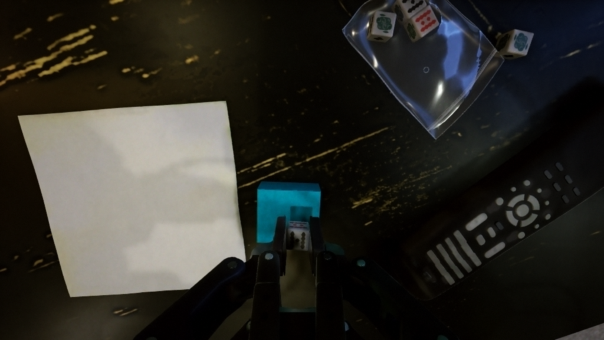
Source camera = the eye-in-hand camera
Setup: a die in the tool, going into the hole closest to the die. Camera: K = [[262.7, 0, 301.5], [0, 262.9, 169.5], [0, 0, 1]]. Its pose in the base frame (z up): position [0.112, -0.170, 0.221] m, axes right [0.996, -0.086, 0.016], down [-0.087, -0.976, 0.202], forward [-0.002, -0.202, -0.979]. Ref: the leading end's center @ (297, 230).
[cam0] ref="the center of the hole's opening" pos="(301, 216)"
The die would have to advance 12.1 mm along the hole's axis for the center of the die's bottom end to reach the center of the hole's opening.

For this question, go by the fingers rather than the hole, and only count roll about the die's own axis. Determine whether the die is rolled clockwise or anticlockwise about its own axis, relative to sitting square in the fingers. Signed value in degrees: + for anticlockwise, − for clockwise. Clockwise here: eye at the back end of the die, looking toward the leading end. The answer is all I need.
-3

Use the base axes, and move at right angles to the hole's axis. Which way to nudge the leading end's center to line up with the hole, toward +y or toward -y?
+y

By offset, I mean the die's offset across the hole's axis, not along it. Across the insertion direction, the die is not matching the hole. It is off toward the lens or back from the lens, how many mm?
Back from the lens, 6.2 mm.

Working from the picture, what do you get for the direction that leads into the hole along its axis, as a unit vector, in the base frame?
[0.00, 0.00, -1.00]

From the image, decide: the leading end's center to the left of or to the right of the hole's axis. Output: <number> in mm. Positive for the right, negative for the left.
-2.9

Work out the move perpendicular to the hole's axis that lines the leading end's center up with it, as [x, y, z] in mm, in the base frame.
[3.3, 6.0, 0.0]

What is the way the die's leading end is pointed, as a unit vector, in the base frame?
[0.01, -0.01, -1.00]

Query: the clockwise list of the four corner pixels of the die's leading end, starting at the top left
(287, 220), (309, 221), (307, 241), (286, 240)

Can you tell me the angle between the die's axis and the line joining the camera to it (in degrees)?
24°

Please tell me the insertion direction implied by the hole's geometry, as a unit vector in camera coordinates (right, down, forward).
[-0.02, -0.20, 0.98]

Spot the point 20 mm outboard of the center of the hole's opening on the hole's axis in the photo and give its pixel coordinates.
(301, 227)

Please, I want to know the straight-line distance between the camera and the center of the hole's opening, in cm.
21.1 cm

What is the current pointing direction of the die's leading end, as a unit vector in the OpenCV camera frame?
[-0.01, -0.20, 0.98]

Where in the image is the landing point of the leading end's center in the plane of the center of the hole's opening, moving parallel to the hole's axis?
(297, 224)
